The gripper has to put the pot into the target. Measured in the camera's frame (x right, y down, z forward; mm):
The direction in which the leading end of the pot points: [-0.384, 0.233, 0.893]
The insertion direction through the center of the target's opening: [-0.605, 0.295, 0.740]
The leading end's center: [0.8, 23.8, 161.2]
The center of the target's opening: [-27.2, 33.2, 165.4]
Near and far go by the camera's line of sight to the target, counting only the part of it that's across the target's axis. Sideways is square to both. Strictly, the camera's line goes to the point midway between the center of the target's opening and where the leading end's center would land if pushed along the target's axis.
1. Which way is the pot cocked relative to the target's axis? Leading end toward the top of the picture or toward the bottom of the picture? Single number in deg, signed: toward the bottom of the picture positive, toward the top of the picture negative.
-1

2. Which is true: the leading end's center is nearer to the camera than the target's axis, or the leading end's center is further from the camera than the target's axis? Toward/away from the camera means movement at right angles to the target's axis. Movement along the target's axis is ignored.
further

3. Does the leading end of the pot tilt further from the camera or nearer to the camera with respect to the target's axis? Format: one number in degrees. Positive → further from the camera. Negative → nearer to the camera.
16
